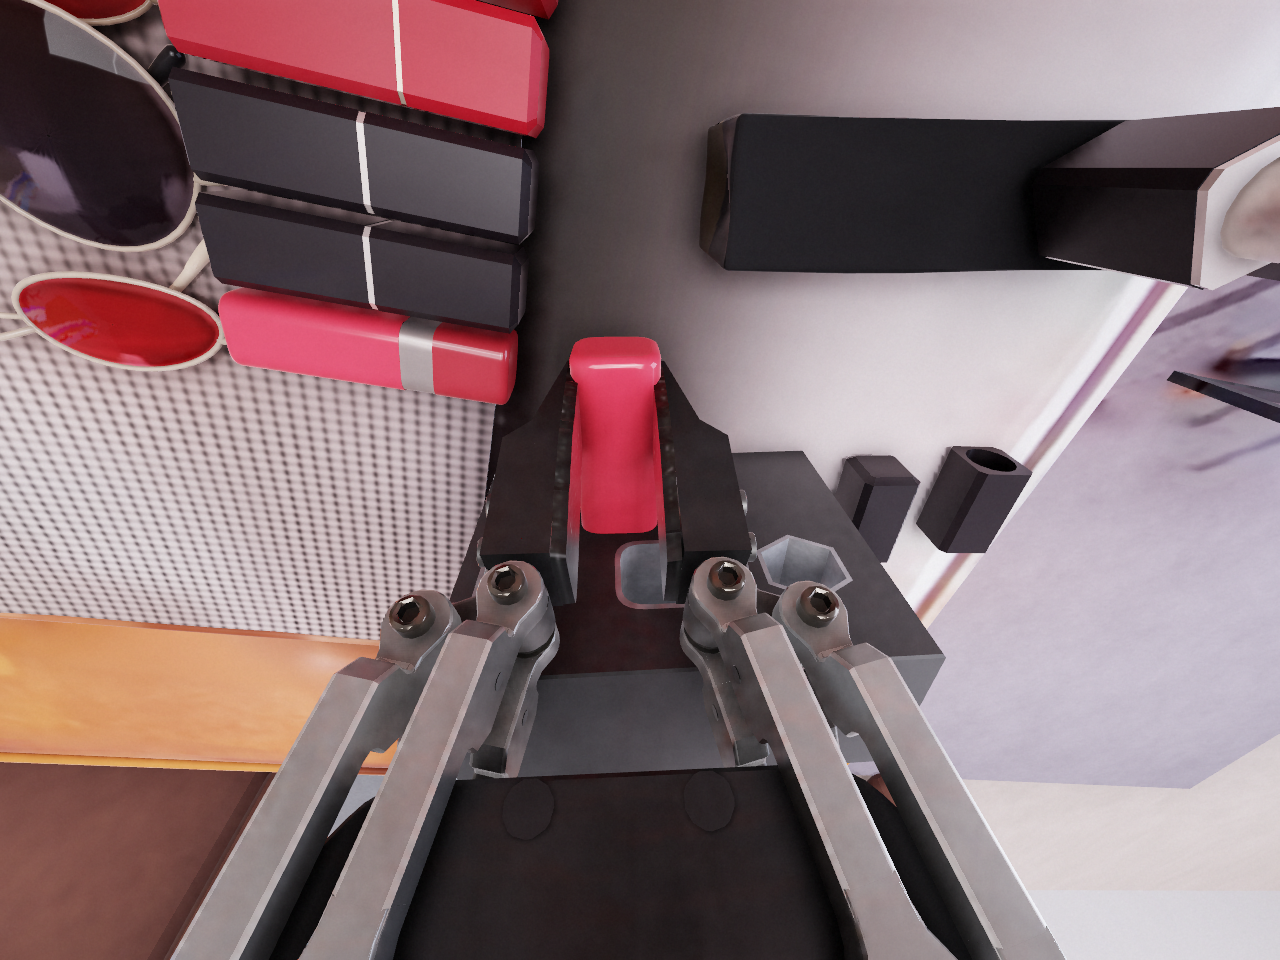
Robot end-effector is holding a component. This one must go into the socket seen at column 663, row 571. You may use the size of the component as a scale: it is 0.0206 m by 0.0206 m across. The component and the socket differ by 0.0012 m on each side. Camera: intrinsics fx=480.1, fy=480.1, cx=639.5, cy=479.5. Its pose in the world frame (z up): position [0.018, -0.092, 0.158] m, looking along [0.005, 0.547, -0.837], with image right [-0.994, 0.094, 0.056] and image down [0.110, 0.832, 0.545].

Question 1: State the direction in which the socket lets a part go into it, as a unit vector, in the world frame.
[0.09, 1.00, 0.00]

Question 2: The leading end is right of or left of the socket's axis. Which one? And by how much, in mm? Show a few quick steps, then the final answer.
Leading end at [619, 510], socket at [663, 571]
Gap along the axis ≈ 11.1 mm
Pushed straight in, it lands at [620, 541]
Its miss has a component of 42.4 px left
Scale that way ≈ 3.55 px/mm
Offset = 42.4 / 3.55 = 11.9 mm
Final answer: 11.9 mm left

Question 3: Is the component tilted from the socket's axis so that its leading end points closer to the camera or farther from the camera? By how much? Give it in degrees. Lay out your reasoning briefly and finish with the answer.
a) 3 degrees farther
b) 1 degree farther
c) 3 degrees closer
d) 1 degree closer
If it were straight, the component would be seen about 53° from end-on
It's seen about 56° from end-on
Its rear end leans 56 - 53 = 3° farther from the camera, so its leading end points closer to the camera
Final answer: c

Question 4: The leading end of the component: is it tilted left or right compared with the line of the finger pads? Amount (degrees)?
0 degrees

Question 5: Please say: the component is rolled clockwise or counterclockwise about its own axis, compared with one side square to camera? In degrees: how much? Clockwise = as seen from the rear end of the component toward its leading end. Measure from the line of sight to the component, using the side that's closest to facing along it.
1 degree clockwise

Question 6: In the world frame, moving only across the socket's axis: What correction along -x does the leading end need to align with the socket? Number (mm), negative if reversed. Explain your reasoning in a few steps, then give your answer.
Move right ≈ 11.9 mm, along [-0.99, 0.09, 0.06]
Move farther from the camera ≈ -12.4 mm, along [-0.06, 0.01, -1.00]
x: 11.9 × -0.99 + -12.4 × -0.06 = -11.0 mm
Final answer: +11.0

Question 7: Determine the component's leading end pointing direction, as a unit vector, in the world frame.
[0.10, 0.99, 0.04]

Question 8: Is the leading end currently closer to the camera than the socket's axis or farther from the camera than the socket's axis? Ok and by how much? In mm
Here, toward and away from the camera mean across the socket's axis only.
12.4 mm farther

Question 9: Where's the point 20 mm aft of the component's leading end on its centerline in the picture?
[618, 446]

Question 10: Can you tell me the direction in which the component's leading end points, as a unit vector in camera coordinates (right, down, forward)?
[0.00, 0.86, 0.51]

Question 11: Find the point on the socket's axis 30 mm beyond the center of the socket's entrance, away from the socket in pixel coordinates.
[666, 478]

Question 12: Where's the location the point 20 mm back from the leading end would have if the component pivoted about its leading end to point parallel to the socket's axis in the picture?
[617, 448]
